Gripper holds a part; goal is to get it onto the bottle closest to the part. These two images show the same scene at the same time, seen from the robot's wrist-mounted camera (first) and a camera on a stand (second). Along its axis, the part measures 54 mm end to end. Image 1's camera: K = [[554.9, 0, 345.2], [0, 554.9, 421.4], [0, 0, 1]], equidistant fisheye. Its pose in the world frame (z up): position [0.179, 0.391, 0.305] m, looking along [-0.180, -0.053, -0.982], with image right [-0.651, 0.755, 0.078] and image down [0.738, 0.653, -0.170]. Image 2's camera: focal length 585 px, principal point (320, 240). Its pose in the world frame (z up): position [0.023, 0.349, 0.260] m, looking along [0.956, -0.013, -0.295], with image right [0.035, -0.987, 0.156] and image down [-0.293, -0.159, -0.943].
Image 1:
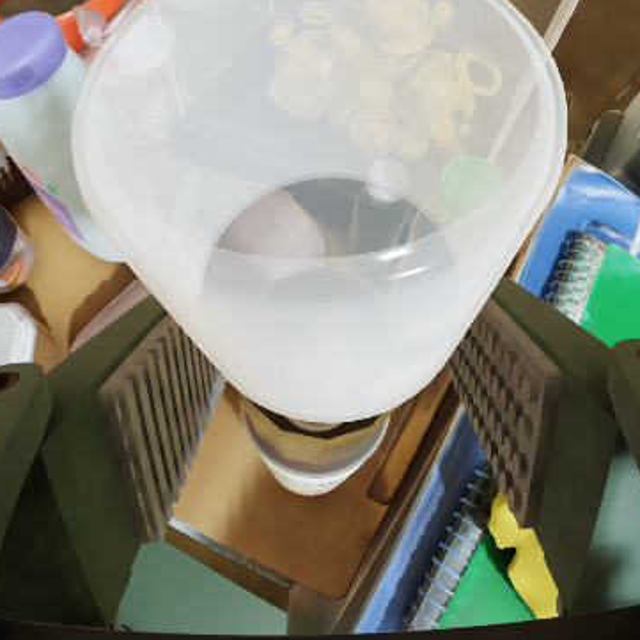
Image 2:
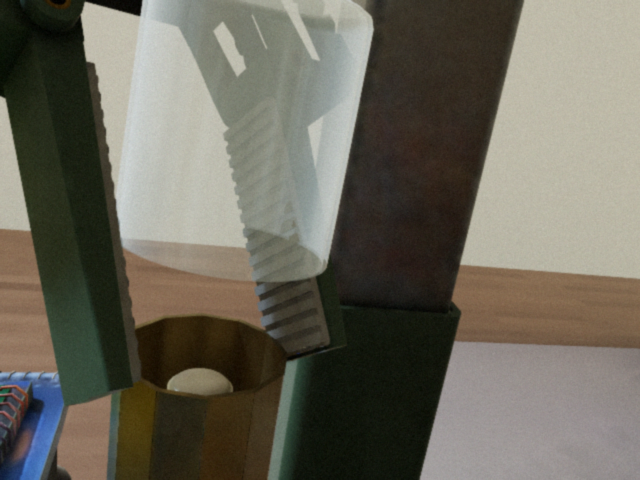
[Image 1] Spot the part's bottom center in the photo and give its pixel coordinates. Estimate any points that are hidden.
(330, 287)

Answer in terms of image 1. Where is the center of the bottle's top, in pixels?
(322, 353)

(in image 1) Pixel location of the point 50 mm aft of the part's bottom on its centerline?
(316, 88)

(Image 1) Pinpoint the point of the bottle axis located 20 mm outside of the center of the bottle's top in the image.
(326, 321)

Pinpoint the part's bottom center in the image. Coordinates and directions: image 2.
(222, 246)

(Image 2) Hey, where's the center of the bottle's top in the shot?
(204, 350)

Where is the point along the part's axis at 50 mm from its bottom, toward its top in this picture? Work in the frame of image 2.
(261, 12)

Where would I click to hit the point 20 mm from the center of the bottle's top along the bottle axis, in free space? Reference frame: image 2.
(212, 273)

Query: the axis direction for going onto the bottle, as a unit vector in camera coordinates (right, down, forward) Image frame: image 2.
[-0.16, 0.94, 0.29]

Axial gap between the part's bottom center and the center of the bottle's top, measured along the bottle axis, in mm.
28.0 mm

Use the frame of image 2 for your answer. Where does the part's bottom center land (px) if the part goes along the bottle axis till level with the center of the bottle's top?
(210, 357)

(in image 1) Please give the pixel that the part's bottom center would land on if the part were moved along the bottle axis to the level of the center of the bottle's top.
(323, 338)

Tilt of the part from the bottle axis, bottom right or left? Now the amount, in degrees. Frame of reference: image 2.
Left, 3°

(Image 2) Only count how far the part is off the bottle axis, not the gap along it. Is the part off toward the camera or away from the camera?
toward the camera

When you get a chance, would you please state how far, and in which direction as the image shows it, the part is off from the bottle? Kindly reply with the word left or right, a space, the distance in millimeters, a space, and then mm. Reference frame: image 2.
right 1.6 mm

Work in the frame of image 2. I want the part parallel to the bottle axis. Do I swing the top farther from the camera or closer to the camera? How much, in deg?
Closer, 4°

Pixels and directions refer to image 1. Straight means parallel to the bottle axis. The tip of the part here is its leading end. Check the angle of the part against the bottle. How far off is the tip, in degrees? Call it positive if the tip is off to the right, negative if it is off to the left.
+4°
